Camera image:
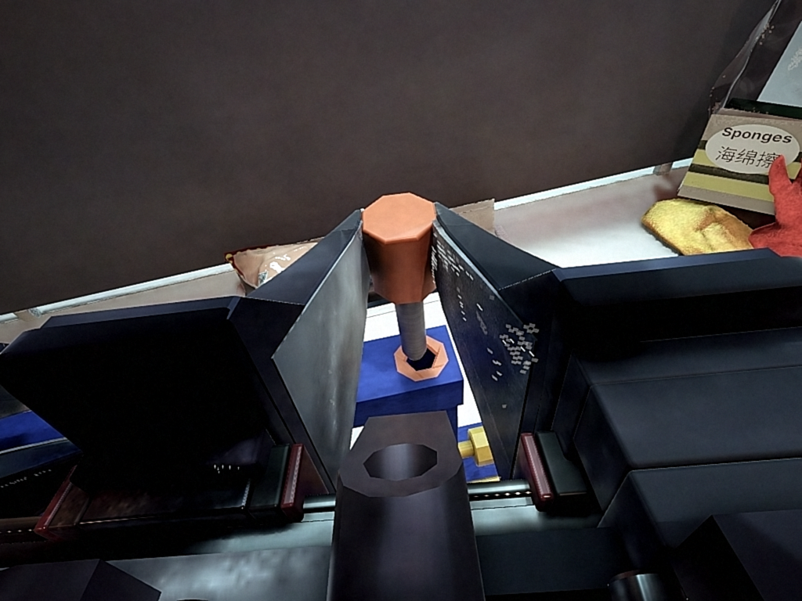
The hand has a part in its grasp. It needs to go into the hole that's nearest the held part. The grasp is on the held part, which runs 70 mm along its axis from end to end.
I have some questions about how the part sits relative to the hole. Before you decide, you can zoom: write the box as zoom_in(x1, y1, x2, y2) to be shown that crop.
zoom_in(340, 270, 490, 420)
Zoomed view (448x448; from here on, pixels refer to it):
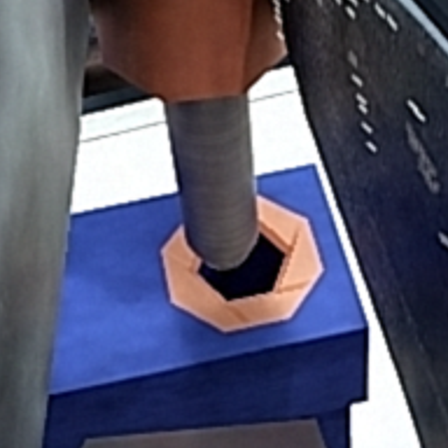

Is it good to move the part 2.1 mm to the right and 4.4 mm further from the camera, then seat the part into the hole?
Not yet. Swing the part's back end 3 deg further from the camera, pivoting on its leading end. Then make that move, and push it straight in.
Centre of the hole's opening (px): (240, 259)
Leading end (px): (224, 250)
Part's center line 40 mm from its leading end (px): (200, 57)
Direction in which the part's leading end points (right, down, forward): [0.09, 0.63, 0.77]

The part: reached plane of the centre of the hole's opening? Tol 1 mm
No
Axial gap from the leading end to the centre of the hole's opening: 9.5 mm
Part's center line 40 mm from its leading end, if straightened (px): (193, 44)
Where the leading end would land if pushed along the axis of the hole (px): (229, 287)
